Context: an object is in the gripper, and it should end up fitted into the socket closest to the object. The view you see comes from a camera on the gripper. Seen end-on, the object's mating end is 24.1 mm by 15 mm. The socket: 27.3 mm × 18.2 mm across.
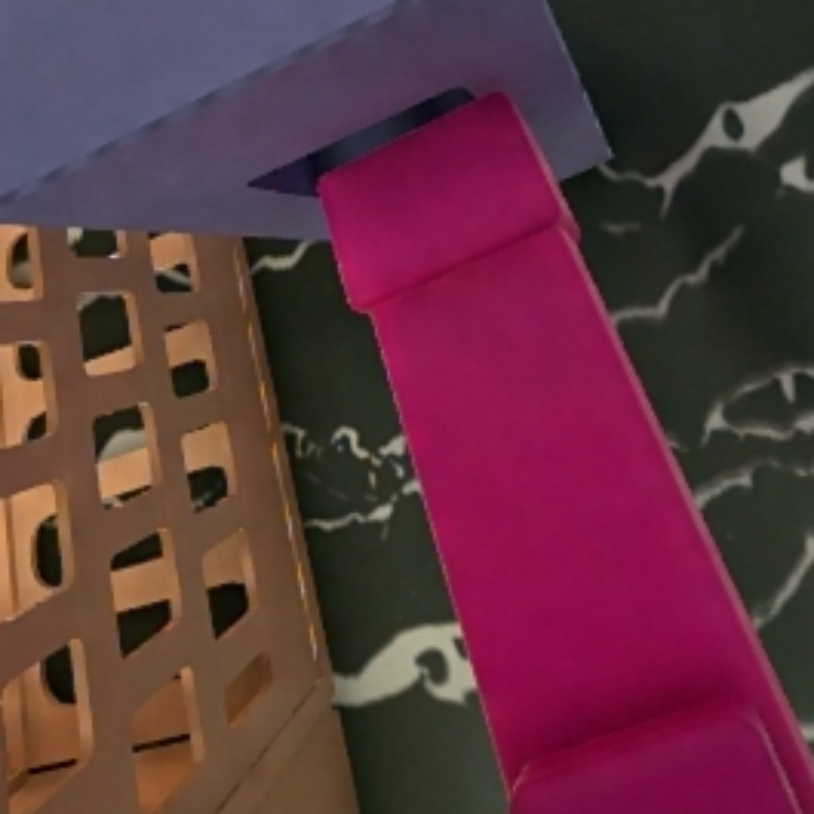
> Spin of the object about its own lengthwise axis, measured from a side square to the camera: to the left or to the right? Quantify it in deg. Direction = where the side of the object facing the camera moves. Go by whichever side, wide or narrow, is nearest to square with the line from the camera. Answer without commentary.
Left, 13.2°
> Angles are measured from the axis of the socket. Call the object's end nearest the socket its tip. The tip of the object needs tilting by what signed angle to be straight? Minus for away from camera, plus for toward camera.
+9.4°
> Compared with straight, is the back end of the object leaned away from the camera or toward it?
Toward the camera
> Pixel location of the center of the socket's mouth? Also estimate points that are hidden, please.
[379, 149]
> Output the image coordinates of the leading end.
[427, 150]
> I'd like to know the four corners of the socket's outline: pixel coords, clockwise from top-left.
[239, 185], [460, 83], [499, 118], [318, 198]
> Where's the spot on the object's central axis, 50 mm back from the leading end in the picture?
[617, 665]
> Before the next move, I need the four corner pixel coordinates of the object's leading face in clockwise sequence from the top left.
[309, 176], [501, 81], [531, 127], [367, 206]
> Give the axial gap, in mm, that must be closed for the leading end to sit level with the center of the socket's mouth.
2.1 mm
